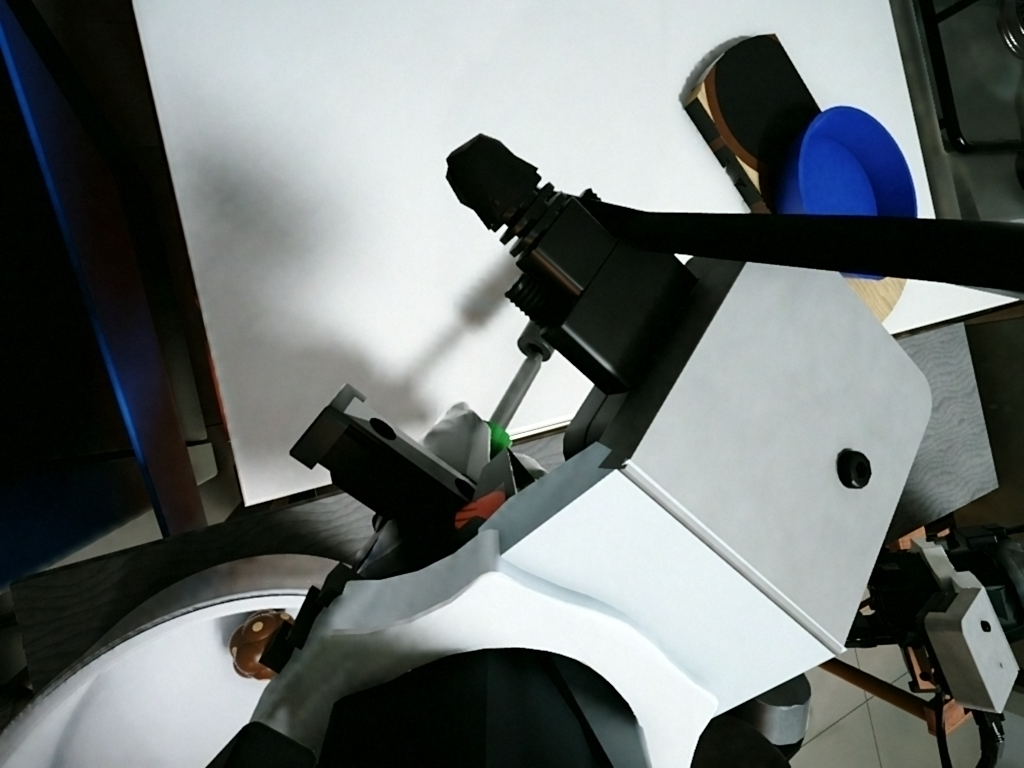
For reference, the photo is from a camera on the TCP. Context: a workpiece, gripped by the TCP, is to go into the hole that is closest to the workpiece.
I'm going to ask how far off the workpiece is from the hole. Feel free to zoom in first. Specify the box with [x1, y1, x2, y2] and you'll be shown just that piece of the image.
[480, 320, 580, 420]
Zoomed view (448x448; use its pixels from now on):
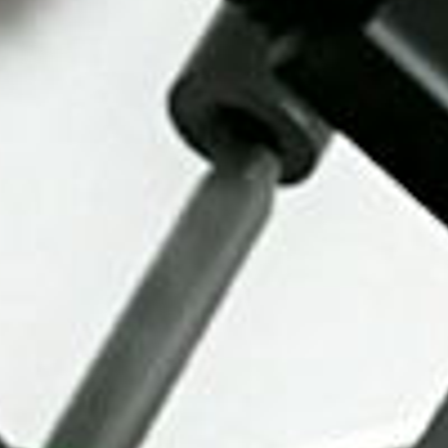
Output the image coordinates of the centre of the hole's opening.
(239, 134)
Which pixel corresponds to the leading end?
(260, 153)
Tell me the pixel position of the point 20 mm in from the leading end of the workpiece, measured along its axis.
(160, 325)
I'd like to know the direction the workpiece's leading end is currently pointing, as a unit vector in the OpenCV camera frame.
[0.45, -0.77, 0.45]
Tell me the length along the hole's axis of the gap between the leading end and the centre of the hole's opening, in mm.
1.8
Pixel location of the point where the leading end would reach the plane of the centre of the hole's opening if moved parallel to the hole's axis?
(268, 138)
